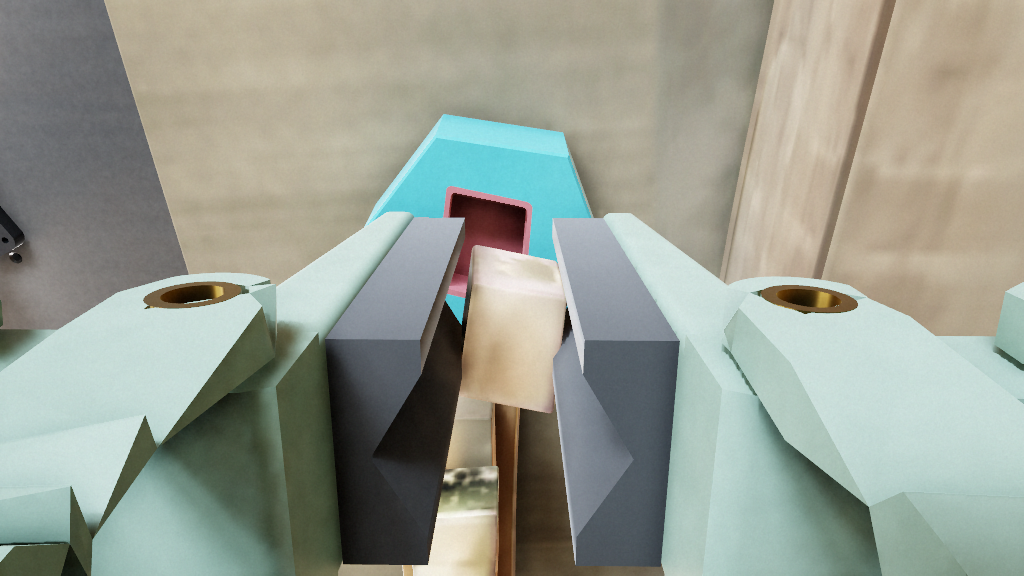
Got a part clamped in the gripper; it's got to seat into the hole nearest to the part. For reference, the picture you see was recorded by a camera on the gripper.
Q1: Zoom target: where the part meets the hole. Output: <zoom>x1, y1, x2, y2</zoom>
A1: <zoom>330, 90, 660, 420</zoom>
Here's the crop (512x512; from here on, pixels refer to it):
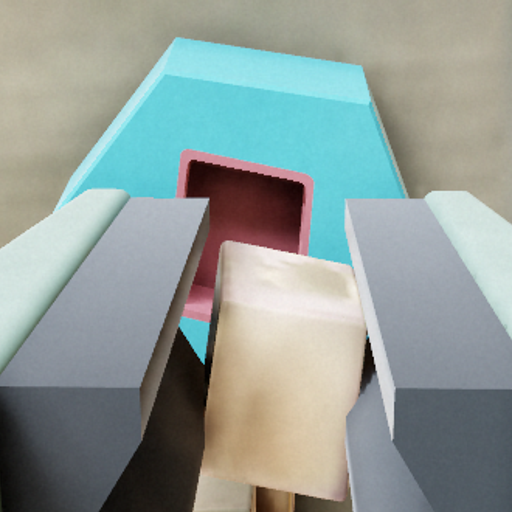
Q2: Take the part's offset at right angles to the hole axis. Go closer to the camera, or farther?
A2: Farther.
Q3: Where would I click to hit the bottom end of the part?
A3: (281, 340)
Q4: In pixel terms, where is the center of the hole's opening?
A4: (243, 250)
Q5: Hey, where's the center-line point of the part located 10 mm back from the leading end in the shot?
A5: (281, 392)
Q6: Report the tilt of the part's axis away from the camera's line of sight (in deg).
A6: 28.5°
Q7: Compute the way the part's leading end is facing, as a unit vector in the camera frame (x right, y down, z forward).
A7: [0.01, -0.45, 0.89]
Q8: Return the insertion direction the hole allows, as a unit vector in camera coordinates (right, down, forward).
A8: [0.00, -0.46, 0.89]
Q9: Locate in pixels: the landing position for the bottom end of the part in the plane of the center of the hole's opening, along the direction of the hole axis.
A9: (282, 227)
